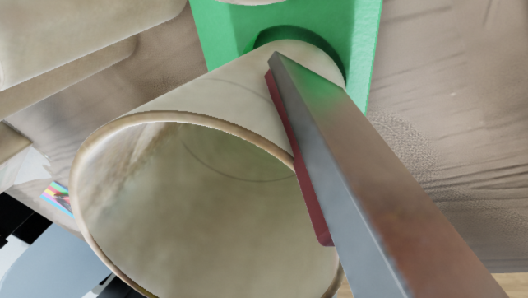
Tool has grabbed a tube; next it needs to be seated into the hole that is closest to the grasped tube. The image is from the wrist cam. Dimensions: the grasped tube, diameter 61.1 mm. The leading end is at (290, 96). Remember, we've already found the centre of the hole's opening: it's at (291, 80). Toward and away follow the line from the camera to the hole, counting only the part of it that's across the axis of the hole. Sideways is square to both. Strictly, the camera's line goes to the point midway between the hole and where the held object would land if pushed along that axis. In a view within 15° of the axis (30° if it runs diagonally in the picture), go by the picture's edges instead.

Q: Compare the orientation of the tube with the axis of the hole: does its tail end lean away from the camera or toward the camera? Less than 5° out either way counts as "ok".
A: Toward
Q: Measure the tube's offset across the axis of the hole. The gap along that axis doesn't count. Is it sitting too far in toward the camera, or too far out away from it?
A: Too far out away from it
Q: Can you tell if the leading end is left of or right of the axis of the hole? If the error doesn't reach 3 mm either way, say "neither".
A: Right
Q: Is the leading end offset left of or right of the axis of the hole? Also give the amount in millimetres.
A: Right, 3.9 mm
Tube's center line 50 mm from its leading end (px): (264, 140)
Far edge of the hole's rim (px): (271, 116)
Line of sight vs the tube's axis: 22°
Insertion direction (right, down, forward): [0.24, -0.58, 0.77]
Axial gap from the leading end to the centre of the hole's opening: 8.6 mm
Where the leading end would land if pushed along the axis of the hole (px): (294, 89)
